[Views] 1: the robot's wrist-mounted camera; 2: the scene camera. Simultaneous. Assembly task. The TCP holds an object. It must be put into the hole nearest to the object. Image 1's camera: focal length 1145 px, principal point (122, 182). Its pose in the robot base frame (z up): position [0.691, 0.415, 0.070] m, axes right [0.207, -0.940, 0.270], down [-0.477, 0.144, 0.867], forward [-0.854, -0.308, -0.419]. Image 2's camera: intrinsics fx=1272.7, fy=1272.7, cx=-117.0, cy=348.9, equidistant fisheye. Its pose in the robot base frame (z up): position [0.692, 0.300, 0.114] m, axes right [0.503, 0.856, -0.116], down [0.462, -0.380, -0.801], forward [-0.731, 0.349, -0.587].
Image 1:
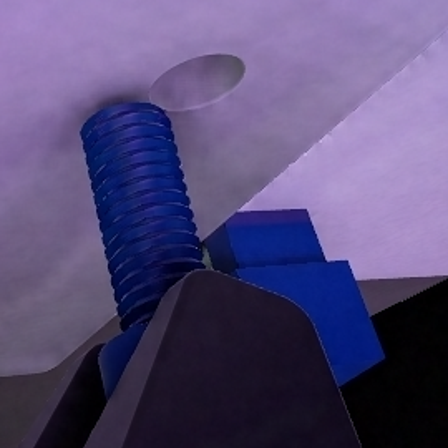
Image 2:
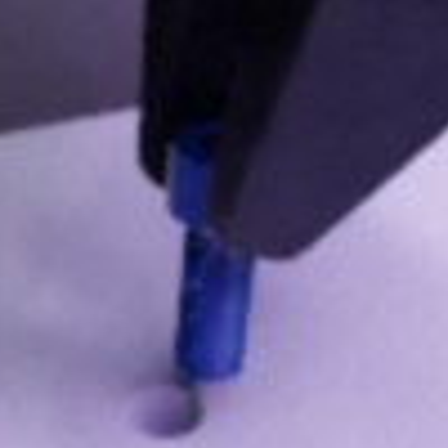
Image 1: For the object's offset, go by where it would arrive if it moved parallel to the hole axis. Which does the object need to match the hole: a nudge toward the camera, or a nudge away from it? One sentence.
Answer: It needs a nudge away from the camera.

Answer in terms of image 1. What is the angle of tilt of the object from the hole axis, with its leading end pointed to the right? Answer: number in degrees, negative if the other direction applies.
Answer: 3.3

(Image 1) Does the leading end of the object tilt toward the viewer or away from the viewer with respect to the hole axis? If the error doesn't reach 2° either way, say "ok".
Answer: ok
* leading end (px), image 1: (124, 125)
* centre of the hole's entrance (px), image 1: (197, 84)
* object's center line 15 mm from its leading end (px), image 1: (162, 278)
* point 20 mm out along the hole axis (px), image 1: (268, 282)
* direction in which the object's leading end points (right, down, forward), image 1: [-0.21, -0.88, 0.43]
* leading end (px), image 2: (208, 363)
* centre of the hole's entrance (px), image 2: (164, 411)
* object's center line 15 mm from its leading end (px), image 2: (218, 251)
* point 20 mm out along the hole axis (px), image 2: (167, 264)
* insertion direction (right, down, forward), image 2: [0.12, 0.80, 0.59]
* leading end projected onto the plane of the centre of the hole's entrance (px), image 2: (207, 381)
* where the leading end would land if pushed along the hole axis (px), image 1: (116, 100)

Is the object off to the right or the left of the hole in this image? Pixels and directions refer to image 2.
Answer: The right

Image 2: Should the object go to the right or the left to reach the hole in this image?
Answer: The left
